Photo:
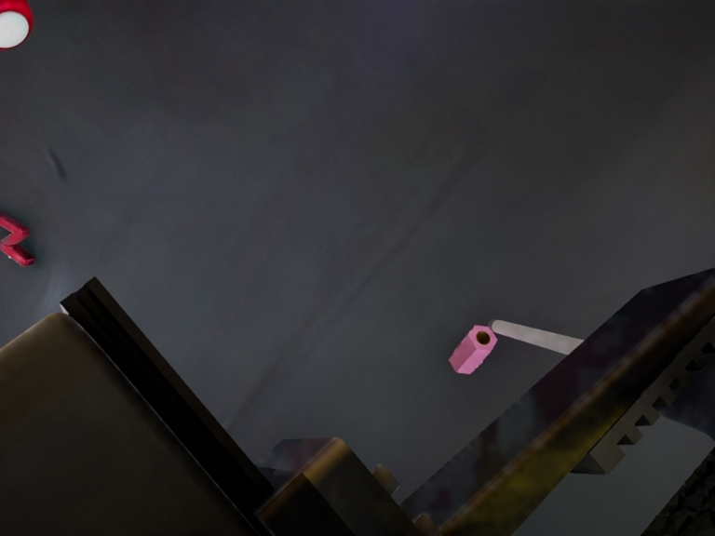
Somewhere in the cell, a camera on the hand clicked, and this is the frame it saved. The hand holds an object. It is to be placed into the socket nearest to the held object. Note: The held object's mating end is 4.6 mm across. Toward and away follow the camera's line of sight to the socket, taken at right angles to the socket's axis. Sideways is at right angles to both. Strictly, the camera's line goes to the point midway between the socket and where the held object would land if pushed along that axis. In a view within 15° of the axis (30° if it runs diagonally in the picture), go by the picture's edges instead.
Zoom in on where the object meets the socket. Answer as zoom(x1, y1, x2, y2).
zoom(430, 260, 550, 380)
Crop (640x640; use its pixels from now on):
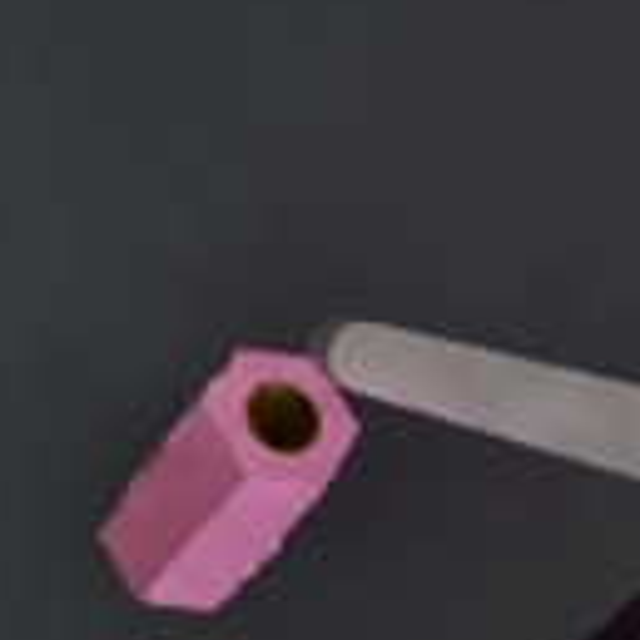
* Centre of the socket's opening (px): (283, 417)
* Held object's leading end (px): (318, 344)
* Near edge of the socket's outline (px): (261, 442)
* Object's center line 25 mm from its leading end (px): (405, 368)
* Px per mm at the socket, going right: 14.3
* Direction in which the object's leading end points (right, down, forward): [-0.06, 0.01, 1.00]
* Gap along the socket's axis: 11.5 mm
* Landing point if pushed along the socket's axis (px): (259, 413)
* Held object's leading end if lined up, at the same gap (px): (342, 349)

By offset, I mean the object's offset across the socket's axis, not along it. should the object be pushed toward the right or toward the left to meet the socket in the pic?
toward the right

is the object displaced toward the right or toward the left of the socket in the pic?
toward the left

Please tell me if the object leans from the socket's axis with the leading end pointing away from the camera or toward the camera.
Away

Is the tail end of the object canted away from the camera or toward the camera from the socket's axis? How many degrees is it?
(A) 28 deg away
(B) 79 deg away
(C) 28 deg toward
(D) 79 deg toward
C
